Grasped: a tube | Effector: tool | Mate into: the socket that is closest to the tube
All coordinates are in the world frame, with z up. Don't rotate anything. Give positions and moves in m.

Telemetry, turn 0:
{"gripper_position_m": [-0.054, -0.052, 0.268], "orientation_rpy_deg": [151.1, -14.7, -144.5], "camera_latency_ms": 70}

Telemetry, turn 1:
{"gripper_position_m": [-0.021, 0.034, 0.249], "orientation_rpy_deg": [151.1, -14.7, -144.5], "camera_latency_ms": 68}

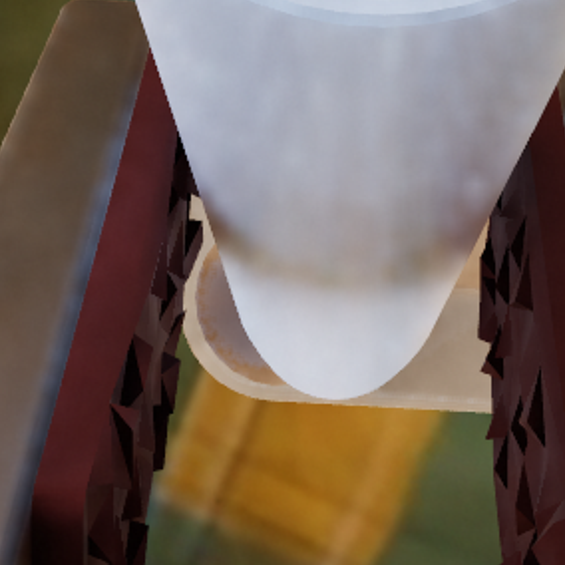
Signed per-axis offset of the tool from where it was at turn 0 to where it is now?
[0.033, 0.086, -0.019]
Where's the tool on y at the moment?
0.034
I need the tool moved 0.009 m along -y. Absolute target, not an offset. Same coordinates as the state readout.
[-0.021, 0.025, 0.249]
